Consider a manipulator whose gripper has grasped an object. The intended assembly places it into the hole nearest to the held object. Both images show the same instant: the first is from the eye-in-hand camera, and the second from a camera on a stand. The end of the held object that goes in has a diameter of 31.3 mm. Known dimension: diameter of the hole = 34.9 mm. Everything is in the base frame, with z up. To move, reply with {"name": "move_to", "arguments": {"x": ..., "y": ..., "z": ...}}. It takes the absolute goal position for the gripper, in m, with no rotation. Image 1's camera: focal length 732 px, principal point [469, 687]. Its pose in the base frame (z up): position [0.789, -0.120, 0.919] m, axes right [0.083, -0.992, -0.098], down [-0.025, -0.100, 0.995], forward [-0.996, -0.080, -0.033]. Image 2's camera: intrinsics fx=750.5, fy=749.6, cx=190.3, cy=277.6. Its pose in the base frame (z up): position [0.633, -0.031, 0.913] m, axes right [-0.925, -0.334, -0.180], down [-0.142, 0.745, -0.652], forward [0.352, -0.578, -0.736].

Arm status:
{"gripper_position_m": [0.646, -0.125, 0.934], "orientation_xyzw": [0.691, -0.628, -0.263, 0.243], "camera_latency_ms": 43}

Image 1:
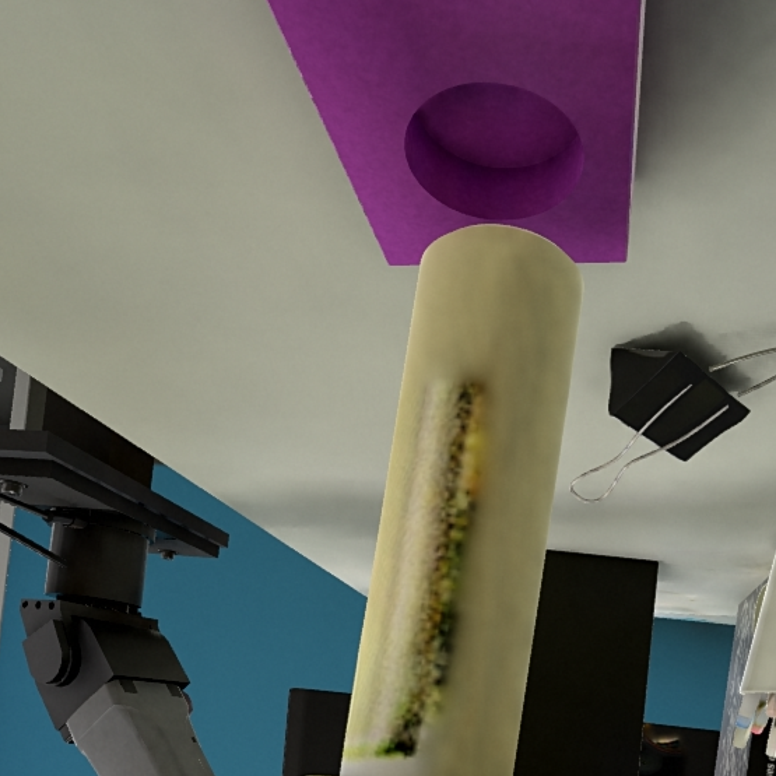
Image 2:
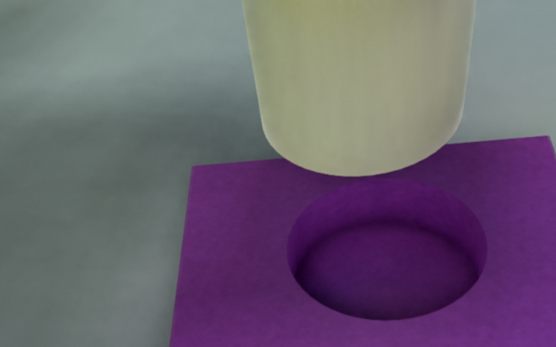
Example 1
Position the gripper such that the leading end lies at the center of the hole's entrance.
{"name": "move_to", "arguments": {"x": 0.641, "y": -0.122, "z": 0.910}}
